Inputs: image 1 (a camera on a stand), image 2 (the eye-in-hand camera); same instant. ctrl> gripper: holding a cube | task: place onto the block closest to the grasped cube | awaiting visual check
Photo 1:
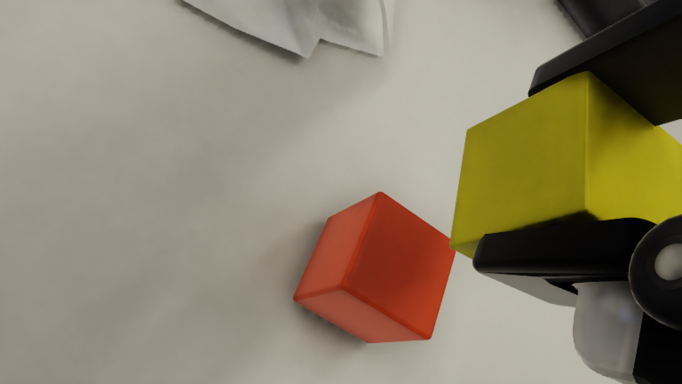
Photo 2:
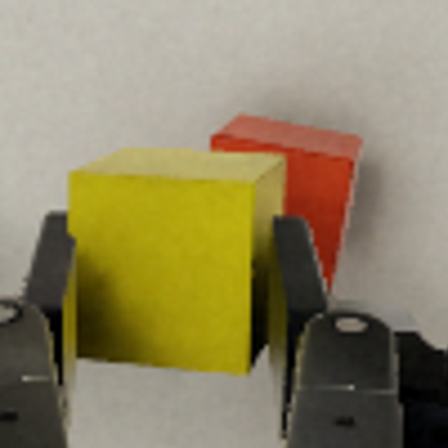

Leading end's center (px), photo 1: (506, 214)
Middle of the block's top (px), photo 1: (406, 263)
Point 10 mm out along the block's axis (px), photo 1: (430, 256)
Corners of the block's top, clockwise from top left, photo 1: (380, 188), (460, 243), (433, 341), (342, 286)
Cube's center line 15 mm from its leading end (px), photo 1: (566, 195)
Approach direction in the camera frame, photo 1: [-0.50, 0.29, 0.82]
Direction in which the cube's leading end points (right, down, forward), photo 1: [-0.53, 0.28, 0.80]
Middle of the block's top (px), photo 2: (270, 216)
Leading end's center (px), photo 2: (201, 234)
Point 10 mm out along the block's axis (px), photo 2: (261, 228)
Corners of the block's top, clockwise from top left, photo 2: (210, 132), (354, 160), (328, 299), (189, 269)
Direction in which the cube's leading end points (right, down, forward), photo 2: [0.17, -0.20, 0.97]
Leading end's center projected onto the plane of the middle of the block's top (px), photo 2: (234, 198)
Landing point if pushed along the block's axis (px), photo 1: (420, 242)

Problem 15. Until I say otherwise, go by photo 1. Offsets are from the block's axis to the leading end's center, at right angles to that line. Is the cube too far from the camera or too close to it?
Too far from the camera, by 7.0 mm.

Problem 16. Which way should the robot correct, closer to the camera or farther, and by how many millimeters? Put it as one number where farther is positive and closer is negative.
-7.0 mm

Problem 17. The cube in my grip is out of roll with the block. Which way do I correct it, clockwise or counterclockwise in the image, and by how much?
Clockwise, by 8°.

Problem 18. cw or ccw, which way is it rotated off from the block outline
ccw

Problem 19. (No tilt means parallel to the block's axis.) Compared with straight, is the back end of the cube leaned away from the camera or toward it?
Away from the camera
